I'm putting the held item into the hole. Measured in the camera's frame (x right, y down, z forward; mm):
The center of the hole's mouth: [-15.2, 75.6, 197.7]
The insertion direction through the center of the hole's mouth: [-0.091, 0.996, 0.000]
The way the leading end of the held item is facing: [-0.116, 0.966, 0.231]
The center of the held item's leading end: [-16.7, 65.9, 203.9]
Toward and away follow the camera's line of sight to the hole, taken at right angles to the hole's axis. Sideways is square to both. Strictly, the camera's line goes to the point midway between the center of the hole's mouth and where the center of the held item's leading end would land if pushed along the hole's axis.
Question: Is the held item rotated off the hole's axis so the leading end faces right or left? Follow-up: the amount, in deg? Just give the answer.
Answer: Left, 1°
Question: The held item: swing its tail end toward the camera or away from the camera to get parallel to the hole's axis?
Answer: Away
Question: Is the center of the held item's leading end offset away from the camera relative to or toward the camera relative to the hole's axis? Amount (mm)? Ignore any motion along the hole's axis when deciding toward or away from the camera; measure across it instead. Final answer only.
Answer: Away, 6.3 mm
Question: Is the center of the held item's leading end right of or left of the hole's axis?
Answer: Left
